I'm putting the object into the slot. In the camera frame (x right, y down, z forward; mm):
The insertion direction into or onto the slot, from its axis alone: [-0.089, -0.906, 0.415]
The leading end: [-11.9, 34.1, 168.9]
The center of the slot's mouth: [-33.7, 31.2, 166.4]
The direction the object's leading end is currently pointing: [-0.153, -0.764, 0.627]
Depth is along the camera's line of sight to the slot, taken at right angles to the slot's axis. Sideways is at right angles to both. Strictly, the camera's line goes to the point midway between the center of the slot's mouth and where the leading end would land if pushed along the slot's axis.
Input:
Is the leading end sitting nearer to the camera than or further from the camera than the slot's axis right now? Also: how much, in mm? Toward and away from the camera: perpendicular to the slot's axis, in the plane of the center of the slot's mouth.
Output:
further, 1.0 mm
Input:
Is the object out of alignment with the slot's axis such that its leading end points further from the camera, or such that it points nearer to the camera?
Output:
further
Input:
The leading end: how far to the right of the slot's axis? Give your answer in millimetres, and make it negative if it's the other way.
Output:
21.8
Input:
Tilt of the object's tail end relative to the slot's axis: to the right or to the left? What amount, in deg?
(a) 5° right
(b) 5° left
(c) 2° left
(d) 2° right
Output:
d
